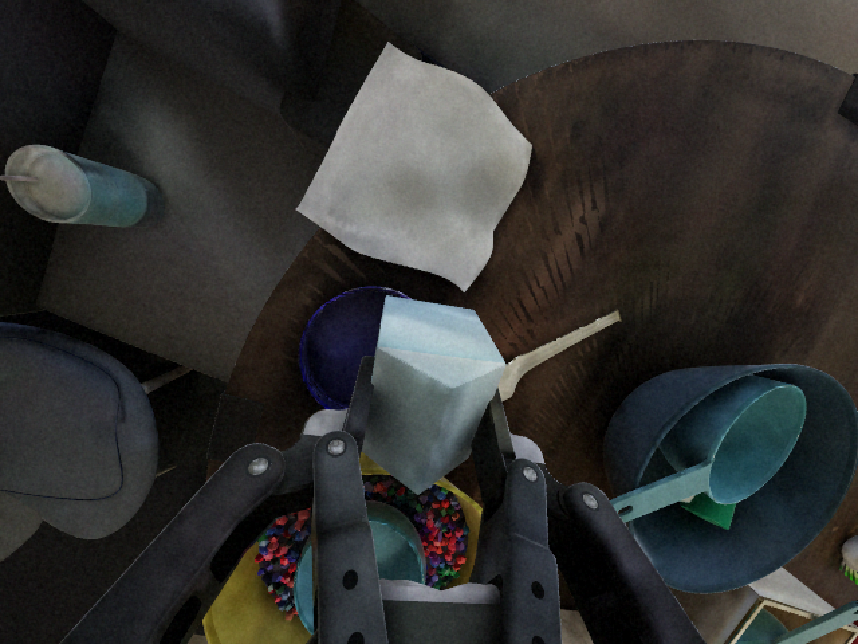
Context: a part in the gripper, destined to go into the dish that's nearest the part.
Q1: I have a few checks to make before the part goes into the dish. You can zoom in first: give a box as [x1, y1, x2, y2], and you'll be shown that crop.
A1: [200, 80, 590, 470]
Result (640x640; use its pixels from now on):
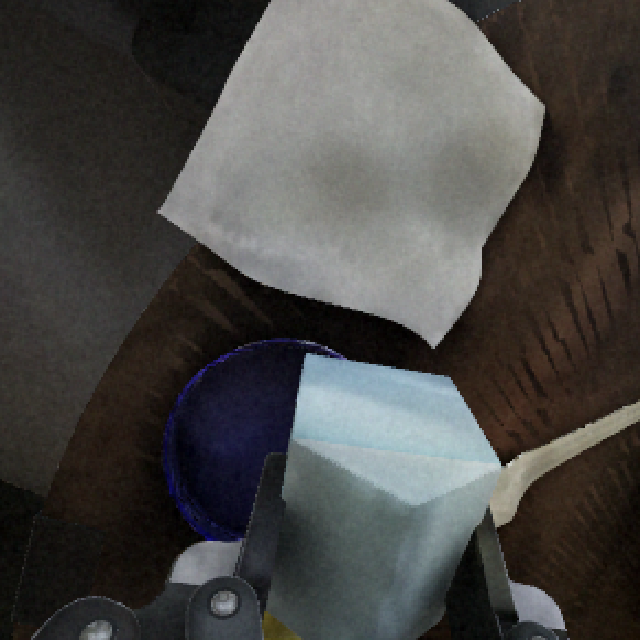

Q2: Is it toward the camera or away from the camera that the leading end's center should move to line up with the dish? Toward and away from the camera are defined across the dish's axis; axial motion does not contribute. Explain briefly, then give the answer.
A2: Leading end at (363, 432), dish at (281, 456)
Gap along the axis ≈ 29.9 mm
Pushed straight in, it lands at (354, 411)
Its miss has a component of 39.0 px toward the camera
Scale that way ≈ 2.42 px/mm
Offset = 39.0 / 2.42 = 16.1 mm
So: away

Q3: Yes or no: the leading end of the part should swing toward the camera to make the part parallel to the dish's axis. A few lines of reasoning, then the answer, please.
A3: Leading end at (363, 432)
50 mm back along its center line: (378, 533)
If it were straight, that would be at (385, 491)
The difference has a component of 43.6 px away from the camera
At about 3.82 px/mm, that's 43.6 / 3.82 = 11.4 mm
Its rear end leans asin(11.4 / 50) = 13° that way, so its leading end points toward the camera
So: no

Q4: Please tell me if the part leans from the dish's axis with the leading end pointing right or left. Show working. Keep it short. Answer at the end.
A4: Leading end at (363, 432)
50 mm back along its center line: (378, 533)
If it were straight, that would be at (385, 491)
The difference has a component of 8.0 px left
At about 4.08 px/mm, that's 8.0 / 4.08 = 2.0 mm
Its rear end leans asin(2.0 / 50) = 2° that way, so its leading end points right
So: right

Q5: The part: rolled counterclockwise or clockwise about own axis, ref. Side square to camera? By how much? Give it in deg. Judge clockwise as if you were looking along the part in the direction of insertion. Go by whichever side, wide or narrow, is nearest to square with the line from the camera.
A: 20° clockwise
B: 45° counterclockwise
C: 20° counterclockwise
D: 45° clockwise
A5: A
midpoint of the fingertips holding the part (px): (371, 486)
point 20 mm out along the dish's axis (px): (279, 474)
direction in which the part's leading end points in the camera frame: [-0.10, -0.43, 0.90]
